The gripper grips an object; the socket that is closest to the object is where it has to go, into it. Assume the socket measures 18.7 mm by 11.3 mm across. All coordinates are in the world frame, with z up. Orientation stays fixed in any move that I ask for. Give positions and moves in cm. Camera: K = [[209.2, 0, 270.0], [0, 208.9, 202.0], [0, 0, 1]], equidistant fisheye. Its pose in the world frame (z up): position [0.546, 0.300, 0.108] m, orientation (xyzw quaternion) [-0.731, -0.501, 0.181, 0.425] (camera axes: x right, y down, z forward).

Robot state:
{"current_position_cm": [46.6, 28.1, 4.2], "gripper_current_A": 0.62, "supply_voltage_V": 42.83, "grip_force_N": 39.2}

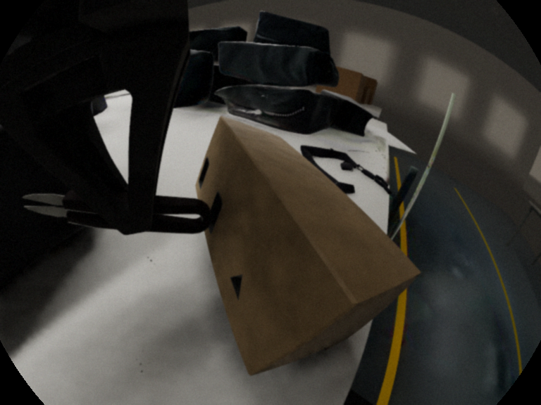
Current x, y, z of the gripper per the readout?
[46.6, 28.1, 4.2]
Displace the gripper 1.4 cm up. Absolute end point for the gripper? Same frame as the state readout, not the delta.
[46.6, 28.1, 5.6]
